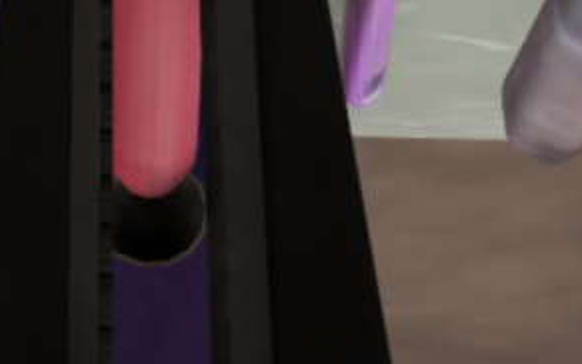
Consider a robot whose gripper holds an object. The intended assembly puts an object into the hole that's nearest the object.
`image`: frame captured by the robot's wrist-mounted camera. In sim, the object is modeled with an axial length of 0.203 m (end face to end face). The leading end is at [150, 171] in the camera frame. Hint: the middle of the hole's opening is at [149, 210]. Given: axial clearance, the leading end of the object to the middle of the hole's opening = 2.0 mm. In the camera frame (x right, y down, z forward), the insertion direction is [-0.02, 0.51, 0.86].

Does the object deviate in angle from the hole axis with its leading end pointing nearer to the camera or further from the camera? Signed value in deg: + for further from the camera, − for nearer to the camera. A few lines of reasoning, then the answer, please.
If it were straight, the object would be seen about 22° from end-on
It's seen about 32° from end-on
Its rear end leans 32 - 22 = 10° further from the camera, so its leading end points nearer to the camera
So: -10
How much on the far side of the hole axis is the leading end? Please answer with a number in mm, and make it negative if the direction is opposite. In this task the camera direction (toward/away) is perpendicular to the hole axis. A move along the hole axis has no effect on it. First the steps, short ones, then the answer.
Leading end at [150, 171], hole at [149, 210]
Gap along the axis ≈ 2.0 mm
Pushed straight in, it lands at [149, 177]
Its miss has a component of 32.0 px further from the camera
Scale that way ≈ 8.5 px/mm
Offset = 32.0 / 8.5 = 3.8 mm
So: 3.8
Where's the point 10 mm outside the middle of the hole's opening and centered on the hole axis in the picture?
[153, 176]
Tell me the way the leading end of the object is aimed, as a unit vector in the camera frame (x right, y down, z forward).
[-0.01, 0.65, 0.76]
